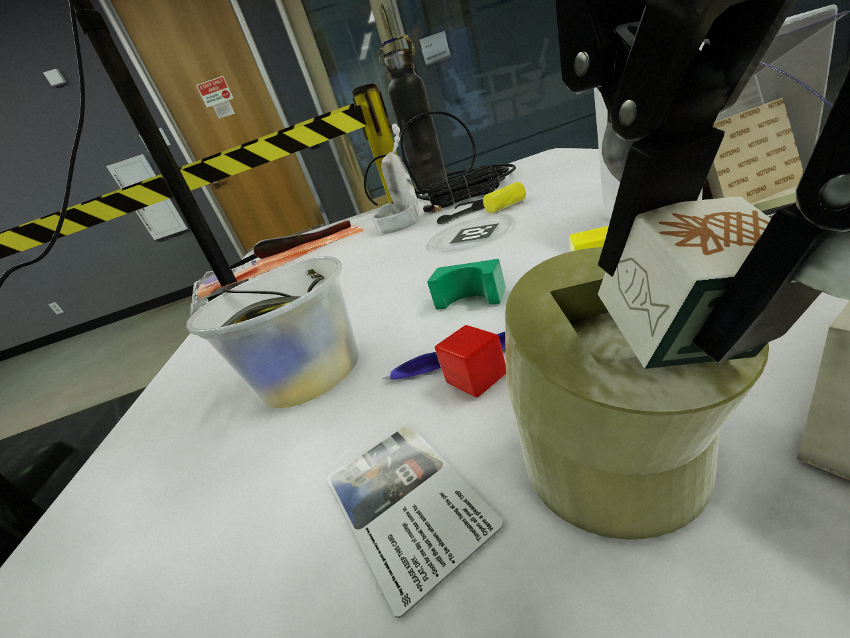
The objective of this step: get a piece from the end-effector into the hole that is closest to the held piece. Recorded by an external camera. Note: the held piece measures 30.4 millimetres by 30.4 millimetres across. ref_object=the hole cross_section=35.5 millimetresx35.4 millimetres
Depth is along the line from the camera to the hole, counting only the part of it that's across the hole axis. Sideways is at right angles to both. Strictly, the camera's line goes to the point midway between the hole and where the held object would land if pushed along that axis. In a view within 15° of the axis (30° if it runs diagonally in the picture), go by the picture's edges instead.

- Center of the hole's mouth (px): (623, 312)
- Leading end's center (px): (668, 323)
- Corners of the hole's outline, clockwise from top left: (549, 291), (643, 269), (714, 337), (598, 365)
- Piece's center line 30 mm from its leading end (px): (719, 234)
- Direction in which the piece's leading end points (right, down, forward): [0.06, 0.70, 0.71]
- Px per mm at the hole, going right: 3.4
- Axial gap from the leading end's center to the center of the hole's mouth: 7 mm
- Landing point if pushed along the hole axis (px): (662, 338)
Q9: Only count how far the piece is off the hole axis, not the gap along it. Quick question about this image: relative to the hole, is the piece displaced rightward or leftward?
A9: It's displaced rightward.
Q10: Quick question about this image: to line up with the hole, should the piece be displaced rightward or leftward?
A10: It should be displaced leftward.
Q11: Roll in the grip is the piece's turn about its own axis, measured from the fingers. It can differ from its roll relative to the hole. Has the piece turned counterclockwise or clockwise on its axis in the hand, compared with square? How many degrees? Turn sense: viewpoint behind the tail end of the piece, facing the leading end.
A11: Clockwise, 15 deg
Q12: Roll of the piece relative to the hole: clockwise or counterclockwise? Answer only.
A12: Clockwise
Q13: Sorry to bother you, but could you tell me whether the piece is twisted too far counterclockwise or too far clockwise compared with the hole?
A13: Clockwise
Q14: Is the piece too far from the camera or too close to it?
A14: Too close to the camera, by 7 mm.
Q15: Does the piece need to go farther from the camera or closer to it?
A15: Farther from the camera, by 7 mm.
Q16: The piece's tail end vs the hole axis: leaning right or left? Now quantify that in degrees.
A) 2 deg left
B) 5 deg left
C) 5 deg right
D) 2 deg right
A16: C
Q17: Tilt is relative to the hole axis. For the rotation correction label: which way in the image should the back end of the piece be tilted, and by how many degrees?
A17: Left, 5°
